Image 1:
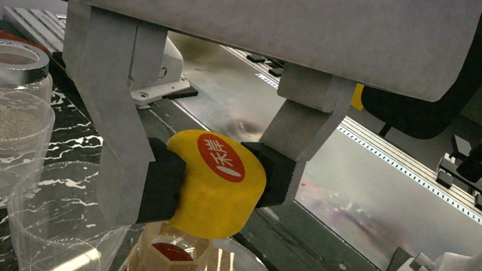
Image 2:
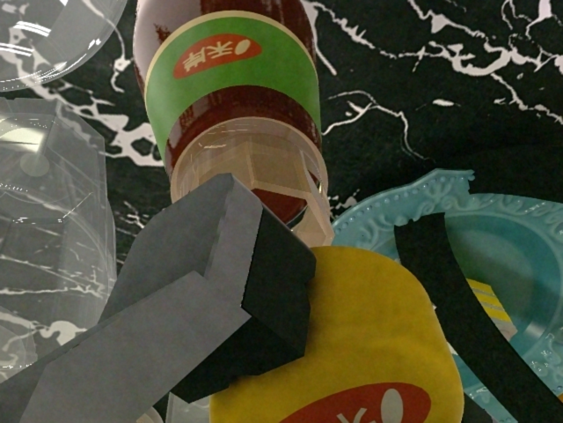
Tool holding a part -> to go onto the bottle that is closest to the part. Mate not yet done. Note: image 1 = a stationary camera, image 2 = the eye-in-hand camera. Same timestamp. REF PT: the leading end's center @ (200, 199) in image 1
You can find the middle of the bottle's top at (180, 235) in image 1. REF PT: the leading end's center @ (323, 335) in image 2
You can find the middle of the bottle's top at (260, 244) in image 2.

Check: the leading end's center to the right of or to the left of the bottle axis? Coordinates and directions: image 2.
right

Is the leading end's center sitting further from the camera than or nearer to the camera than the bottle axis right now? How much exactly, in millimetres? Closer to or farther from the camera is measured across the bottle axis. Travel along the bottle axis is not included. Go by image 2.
nearer, 0.4 mm

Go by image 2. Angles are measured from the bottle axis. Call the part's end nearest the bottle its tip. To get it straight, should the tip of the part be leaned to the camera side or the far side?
Lean it 2° to the camera side.

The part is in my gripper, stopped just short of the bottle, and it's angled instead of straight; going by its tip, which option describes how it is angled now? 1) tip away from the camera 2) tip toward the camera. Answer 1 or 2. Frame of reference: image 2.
1

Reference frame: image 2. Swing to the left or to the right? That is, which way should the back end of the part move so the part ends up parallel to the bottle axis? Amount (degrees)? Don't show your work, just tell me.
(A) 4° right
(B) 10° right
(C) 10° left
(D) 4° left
A

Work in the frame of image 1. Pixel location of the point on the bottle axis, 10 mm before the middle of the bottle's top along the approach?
(188, 216)

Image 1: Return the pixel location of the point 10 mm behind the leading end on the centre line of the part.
(211, 174)

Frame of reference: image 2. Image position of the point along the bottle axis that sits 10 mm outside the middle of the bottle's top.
(267, 281)

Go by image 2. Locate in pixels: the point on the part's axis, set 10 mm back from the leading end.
(332, 389)

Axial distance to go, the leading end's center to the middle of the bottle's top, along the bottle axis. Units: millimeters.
24.6 mm

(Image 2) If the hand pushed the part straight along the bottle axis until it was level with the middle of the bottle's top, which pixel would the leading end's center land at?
(296, 234)

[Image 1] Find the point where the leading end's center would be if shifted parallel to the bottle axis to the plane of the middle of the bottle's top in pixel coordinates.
(178, 249)

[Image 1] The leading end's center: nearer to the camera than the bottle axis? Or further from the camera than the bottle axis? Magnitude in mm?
nearer, 6.2 mm

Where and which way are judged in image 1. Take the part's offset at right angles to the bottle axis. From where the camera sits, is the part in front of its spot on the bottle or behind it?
in front
